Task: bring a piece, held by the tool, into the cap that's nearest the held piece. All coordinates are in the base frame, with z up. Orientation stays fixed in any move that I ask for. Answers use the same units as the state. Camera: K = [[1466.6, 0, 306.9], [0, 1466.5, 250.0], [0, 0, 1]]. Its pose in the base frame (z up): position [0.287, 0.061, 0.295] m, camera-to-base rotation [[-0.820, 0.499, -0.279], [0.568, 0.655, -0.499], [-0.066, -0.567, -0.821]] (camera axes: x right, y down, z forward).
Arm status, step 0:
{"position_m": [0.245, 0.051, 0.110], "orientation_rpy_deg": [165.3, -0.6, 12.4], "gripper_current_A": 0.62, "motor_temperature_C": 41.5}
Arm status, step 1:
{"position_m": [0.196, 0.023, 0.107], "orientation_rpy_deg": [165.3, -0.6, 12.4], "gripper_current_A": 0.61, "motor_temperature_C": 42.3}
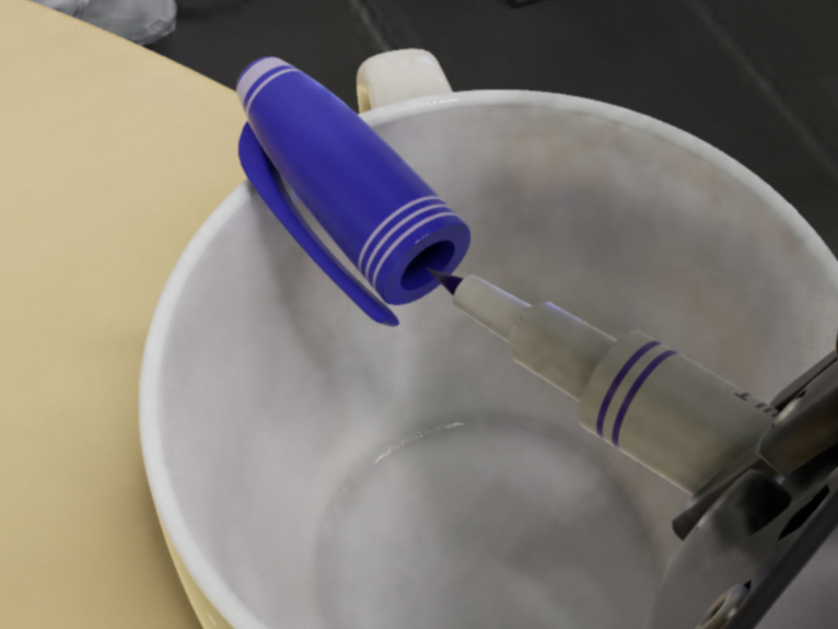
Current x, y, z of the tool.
[0.196, 0.023, 0.107]
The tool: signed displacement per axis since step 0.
[-0.049, -0.028, -0.003]
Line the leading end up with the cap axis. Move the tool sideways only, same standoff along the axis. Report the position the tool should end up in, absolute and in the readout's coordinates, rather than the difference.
[0.192, 0.023, 0.098]
